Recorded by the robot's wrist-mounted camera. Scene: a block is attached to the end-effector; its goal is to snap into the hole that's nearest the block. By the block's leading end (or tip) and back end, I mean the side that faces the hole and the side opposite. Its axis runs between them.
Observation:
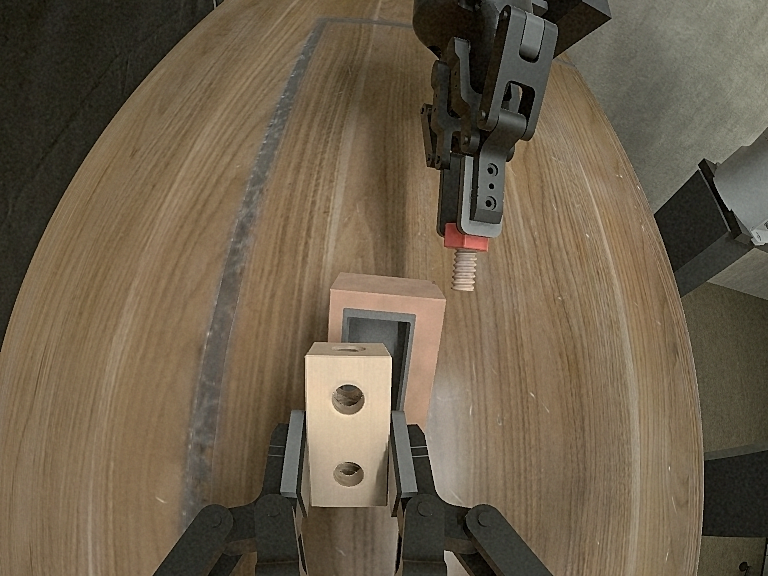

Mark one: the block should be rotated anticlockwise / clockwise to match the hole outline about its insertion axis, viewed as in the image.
clockwise
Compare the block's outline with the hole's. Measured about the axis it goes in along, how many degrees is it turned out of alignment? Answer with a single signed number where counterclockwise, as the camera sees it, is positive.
+3 degrees
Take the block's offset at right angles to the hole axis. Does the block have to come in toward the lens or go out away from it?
in
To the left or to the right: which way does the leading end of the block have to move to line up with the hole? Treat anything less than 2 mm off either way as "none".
right
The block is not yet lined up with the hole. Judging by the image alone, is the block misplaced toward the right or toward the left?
Toward the left
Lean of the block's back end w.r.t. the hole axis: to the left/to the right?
right
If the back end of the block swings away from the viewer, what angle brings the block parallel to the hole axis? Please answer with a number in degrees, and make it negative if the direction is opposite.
+14
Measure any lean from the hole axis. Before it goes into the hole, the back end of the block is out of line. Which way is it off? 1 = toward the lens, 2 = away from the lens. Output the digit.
1
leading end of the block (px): [348, 411]
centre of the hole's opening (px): [373, 376]
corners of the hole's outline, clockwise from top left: [347, 316], [410, 322], [396, 428], [341, 423]
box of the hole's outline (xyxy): [341, 316, 410, 428]
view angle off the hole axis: 28°
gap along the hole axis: 30.2 mm
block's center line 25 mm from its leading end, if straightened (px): [342, 447]
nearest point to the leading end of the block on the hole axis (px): [371, 409]
